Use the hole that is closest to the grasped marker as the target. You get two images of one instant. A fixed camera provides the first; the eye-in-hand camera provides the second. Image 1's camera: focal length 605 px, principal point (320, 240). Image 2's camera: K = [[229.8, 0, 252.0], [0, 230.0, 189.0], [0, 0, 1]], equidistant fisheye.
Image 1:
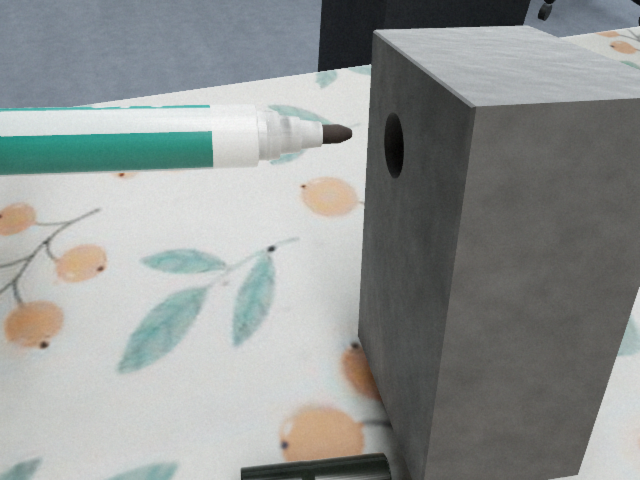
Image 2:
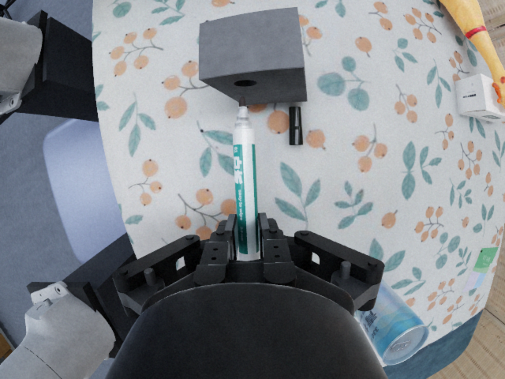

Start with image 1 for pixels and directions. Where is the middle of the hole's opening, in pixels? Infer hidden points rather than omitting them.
(393, 145)
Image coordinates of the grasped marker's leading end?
(351, 133)
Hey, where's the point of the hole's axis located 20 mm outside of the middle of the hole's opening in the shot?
(320, 150)
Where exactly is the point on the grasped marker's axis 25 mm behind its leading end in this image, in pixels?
(258, 136)
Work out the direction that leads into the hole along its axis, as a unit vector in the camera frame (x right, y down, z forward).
[0.98, -0.08, 0.16]
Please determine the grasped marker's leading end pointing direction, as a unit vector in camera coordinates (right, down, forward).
[0.98, -0.06, 0.19]
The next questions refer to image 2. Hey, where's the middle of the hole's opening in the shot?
(245, 83)
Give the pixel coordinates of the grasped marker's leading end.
(242, 96)
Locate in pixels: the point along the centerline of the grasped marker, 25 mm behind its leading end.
(243, 128)
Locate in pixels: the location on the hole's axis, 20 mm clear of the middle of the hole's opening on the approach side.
(246, 108)
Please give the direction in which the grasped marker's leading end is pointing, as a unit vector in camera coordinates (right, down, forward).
[-0.04, -0.99, -0.13]
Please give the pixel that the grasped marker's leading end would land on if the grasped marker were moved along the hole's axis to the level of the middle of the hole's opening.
(241, 82)
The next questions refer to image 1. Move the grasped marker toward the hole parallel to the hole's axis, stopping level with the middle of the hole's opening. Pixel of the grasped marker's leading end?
(392, 131)
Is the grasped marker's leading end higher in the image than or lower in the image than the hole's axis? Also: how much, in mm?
higher, 3.9 mm
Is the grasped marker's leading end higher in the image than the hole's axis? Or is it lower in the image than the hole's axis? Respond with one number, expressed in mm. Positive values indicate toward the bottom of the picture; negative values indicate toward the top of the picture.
-3.9
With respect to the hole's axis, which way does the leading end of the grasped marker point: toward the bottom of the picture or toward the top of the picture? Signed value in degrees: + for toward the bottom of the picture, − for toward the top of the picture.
2
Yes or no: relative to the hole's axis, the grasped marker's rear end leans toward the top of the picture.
yes
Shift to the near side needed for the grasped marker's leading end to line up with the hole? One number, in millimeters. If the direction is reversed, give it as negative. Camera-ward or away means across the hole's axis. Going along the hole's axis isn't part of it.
0.6
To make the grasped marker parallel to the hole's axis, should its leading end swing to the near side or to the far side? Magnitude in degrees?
near side, 1°
